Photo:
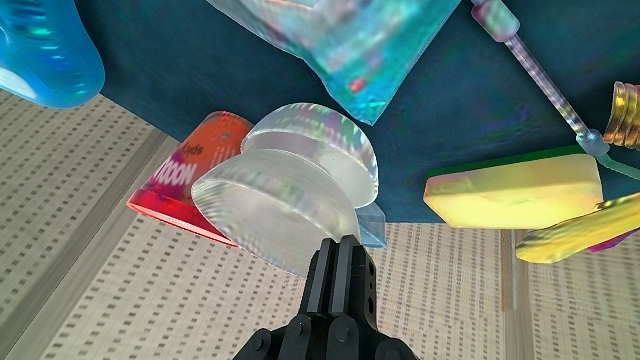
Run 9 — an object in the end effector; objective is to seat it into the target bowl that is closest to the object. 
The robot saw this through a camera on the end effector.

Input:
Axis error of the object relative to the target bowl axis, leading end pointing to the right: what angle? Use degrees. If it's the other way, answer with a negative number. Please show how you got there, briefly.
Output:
Leading end at [306, 180]
50 mm back along its center line: [274, 232]
If it were straight, that would be at [283, 240]
The difference has a component of 10.8 px to the left
At about 1.44 px/mm, that's 10.8 / 1.44 = 7.5 mm
Its back end leans asin(7.5 / 50) = 9° that way, so its leading end points to the right
Answer: 9
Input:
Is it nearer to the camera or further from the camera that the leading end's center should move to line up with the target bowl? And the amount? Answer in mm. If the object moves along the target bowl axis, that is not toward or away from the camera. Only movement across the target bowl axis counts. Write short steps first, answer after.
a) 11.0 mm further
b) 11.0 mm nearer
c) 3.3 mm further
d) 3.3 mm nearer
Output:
Leading end at [306, 180], target bowl at [306, 177]
Gap along the axis ≈ 7.3 mm
Pushed straight in, it lands at [309, 172]
Its miss has a component of 5.4 px nearer to the camera
Scale that way ≈ 0.49 px/mm
Offset = 5.4 / 0.49 = 11.0 mm
Answer: a
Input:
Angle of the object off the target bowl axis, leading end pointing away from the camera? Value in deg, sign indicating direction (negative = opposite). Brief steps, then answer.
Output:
If it were straight, the object would be seen about 67° from end-on
It's seen about 56° from end-on
Its back end leans 67 - 56 = 11° nearer to the camera, so its leading end points further from the camera
Answer: 11
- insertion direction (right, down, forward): [0.31, -0.86, 0.41]
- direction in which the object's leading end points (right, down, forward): [0.40, -0.71, 0.58]
